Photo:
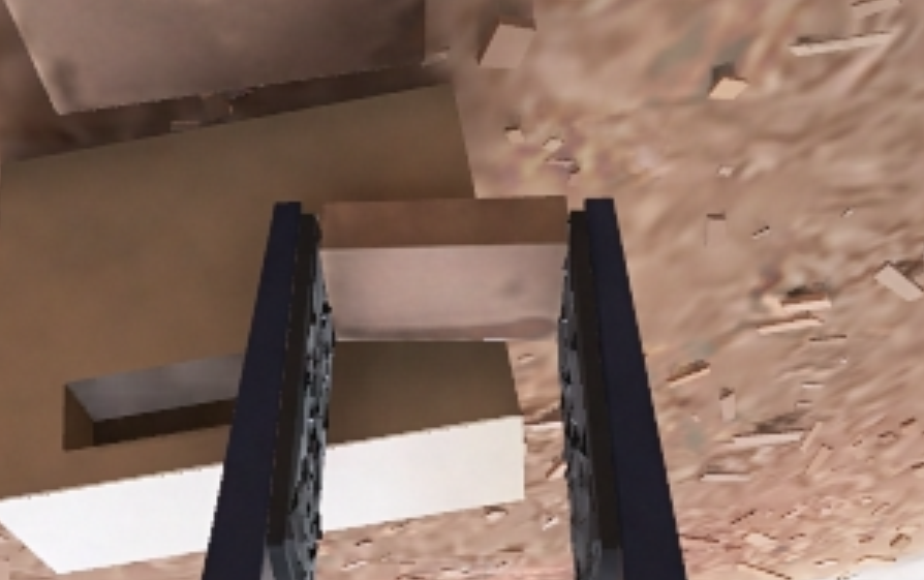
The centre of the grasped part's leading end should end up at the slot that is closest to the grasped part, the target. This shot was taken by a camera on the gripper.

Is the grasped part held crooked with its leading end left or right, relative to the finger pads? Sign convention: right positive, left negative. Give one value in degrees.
4

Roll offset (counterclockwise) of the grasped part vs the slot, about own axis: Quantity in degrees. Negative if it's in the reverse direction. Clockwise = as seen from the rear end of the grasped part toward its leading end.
-10

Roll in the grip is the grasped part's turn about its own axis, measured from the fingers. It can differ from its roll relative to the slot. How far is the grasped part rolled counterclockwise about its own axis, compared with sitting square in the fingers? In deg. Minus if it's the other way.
-2

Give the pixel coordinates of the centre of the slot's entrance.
[181, 397]

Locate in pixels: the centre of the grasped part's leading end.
[446, 320]

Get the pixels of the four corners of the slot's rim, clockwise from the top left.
[63, 382], [297, 343], [305, 412], [62, 452]

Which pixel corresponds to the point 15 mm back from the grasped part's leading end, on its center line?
[437, 261]

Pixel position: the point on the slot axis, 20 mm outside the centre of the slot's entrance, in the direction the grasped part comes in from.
[144, 333]

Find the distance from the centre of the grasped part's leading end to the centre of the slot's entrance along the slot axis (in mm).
5.7 mm

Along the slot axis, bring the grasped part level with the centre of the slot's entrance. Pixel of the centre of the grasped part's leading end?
[448, 339]
